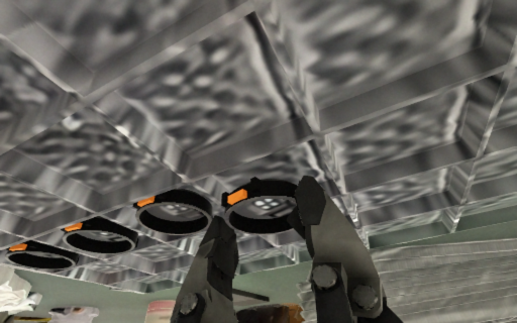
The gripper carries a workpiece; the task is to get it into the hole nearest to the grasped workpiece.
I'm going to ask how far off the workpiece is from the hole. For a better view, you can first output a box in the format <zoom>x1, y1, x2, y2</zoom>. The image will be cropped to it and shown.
<zoom>140, 33, 430, 323</zoom>
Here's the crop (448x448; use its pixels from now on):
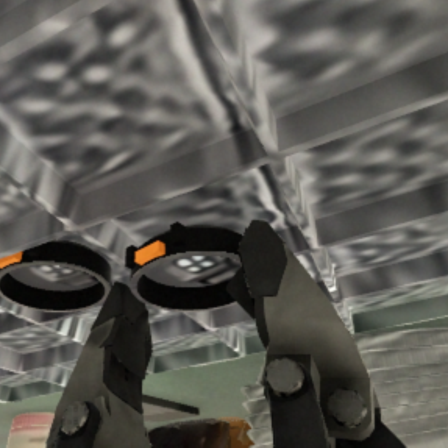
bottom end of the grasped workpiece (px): [195, 256]
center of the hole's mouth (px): [204, 239]
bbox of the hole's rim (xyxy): [82, 161, 310, 289]
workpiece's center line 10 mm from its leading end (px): [197, 281]
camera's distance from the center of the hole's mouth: 14.0 cm
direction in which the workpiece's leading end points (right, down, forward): [-0.05, -0.78, 0.62]
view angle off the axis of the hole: 57.6°
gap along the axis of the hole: 3 mm
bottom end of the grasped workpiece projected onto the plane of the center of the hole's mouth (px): [194, 248]
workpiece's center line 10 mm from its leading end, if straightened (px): [197, 281]
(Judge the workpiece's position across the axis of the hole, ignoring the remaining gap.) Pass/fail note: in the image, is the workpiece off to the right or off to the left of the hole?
Off to the left
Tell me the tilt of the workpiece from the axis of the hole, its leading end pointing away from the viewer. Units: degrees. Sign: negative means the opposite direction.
-0.6
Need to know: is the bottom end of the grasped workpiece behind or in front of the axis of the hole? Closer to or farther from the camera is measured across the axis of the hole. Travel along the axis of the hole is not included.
behind
